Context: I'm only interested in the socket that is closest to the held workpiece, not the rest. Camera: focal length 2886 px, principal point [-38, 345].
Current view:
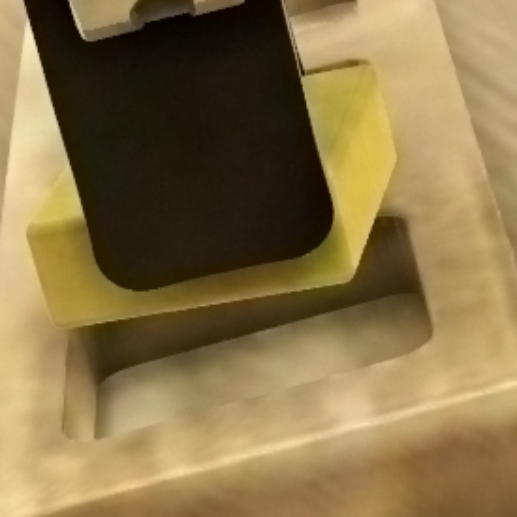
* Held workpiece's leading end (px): [231, 245]
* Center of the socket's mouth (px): [240, 321]
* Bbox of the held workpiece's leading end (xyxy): [51, 161, 400, 334]
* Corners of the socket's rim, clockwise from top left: [69, 300], [405, 205], [437, 346], [59, 448]
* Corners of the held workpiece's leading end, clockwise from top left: [122, 211], [400, 161], [355, 284], [51, 334]
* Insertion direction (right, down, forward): [0.31, 0.87, 0.37]
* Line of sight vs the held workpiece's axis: 71°
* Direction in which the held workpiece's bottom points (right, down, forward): [0.27, 0.90, 0.34]
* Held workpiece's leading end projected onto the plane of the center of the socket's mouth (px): [252, 314]
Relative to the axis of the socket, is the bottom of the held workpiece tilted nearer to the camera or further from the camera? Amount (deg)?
Nearer, 2°
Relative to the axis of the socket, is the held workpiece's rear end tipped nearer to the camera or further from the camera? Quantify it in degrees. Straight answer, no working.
Further, 2°
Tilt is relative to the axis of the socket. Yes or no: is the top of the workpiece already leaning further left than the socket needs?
no
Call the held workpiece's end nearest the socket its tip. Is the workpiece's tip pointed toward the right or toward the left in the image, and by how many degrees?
Toward the left, 2°
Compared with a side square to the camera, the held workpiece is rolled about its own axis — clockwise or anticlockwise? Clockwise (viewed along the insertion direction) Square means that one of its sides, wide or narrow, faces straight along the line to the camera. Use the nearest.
Clockwise
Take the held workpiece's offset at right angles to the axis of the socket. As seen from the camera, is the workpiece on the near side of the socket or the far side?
far
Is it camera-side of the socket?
No.
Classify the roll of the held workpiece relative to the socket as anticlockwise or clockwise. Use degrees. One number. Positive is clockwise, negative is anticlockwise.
11
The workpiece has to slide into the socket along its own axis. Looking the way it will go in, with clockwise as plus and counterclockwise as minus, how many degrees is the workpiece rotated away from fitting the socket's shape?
+11°
